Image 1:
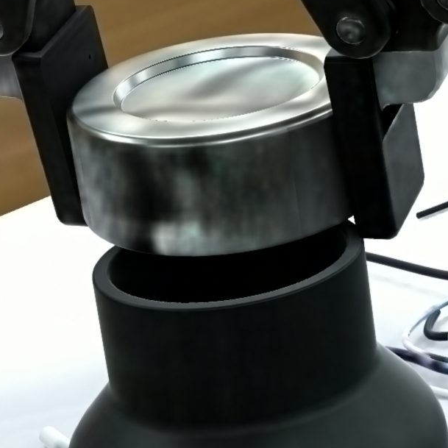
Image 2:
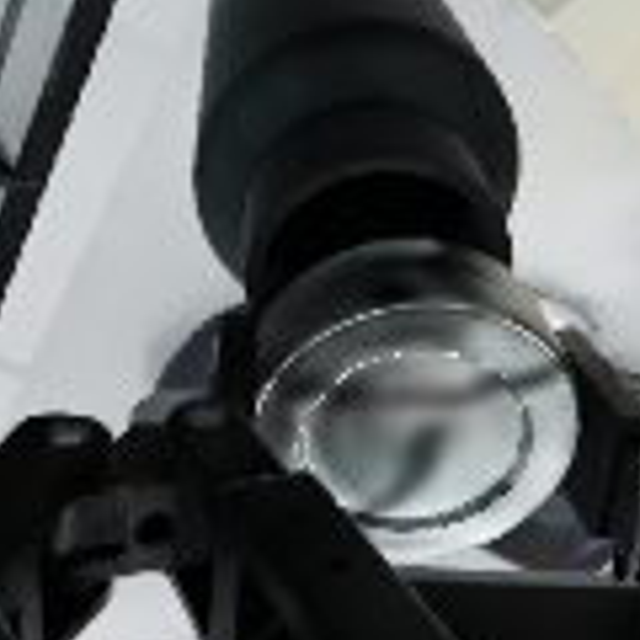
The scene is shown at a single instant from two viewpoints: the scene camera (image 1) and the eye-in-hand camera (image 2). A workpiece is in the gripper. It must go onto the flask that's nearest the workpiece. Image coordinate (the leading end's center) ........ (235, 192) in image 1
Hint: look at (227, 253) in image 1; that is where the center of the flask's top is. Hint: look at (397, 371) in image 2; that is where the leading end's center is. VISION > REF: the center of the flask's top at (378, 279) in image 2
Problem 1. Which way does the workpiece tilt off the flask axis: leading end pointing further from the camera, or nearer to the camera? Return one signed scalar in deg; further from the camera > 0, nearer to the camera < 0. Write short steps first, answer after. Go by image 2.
If it were straight, the workpiece would be seen about 40° from end-on
It's seen about 37° from end-on
Its tail end leans 40 - 37 = 3° nearer to the camera, so its leading end points further from the camera
Answer: 3
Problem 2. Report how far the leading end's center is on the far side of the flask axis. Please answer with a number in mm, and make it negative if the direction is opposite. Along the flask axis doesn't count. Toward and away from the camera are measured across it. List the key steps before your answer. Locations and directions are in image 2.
Image 2: leading end at (397, 371), flask at (378, 279)
Image 1: leading end at (235, 192), flask at (227, 253)
Let g be the gap along the axis, d the offset away from image 2's camera, and s the offset to the right in image 2
s ≈ -0.4 mm
In image 2 it looks 17.6 mm out along the axis: 0.55 g + 0.83 d = 17.6
In image 1 it looks 10.9 mm out along the axis: 0.93 g + 0.35 d + 0.05 s = 10.9
Solving: g = 5.0 mm, d = 17.9 mm
Answer: 17.9
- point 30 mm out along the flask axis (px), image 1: (204, 92)
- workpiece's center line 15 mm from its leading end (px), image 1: (223, 117)
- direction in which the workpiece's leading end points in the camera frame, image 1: [0.13, 0.93, 0.33]
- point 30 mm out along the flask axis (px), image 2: (402, 385)
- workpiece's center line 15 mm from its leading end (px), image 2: (408, 421)
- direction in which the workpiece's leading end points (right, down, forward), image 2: [0.01, -0.54, 0.84]
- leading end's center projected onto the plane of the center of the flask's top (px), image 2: (393, 355)
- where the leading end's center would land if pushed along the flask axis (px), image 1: (238, 217)
